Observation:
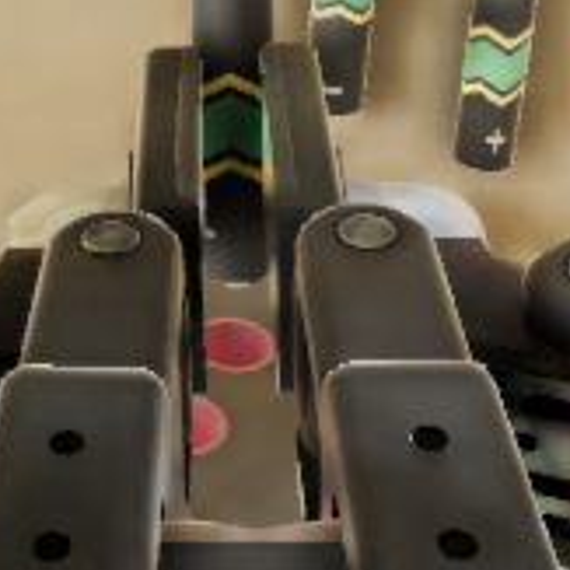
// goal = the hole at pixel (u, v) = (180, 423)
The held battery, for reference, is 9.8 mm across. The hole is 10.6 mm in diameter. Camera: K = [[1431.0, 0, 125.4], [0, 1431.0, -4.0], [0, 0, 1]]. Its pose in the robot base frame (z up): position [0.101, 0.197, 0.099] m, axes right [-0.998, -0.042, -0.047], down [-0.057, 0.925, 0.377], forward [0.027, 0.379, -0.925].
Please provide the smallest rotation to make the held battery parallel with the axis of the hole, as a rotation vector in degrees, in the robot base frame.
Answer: [-10, 0, -5]
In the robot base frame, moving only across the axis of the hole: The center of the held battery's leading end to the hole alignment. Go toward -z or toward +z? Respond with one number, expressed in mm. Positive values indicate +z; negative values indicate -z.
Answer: -6
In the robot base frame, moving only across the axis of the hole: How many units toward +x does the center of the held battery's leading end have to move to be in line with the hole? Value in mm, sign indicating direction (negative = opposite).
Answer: 5
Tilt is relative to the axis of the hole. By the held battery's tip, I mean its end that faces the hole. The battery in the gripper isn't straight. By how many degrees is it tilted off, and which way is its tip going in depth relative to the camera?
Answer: 10°, tip toward the camera
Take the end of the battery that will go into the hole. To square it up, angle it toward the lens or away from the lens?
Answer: Away from the lens
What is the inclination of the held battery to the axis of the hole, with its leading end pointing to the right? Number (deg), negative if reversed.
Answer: 5
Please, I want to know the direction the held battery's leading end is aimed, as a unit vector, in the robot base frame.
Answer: [-0.09, 0.98, 0.17]
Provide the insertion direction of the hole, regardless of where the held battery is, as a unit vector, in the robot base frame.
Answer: [0.00, 1.00, 0.00]
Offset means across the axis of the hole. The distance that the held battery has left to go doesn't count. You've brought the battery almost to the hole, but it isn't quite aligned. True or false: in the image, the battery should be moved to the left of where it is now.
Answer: True
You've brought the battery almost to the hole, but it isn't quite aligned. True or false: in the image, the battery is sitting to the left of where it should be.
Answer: False
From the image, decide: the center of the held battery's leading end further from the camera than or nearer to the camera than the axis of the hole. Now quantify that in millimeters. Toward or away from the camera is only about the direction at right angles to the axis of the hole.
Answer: nearer, 5 mm
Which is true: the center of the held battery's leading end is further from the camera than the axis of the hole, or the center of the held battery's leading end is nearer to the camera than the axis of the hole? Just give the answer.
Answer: nearer
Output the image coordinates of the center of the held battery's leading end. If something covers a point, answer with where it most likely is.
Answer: (237, 281)
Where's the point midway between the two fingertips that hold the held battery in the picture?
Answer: (233, 117)
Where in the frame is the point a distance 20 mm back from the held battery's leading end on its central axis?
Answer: (233, 121)
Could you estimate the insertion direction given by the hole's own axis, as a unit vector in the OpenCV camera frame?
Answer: [-0.04, 0.92, 0.38]
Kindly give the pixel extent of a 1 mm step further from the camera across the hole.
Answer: 5.0
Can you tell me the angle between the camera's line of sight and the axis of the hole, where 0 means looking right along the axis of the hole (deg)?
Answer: 51 deg
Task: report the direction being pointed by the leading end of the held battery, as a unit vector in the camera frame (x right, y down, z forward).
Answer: [0.04, 0.98, 0.21]
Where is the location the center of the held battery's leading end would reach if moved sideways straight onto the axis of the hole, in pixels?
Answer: (192, 252)
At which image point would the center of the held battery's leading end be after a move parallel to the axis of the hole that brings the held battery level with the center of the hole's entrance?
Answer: (222, 455)
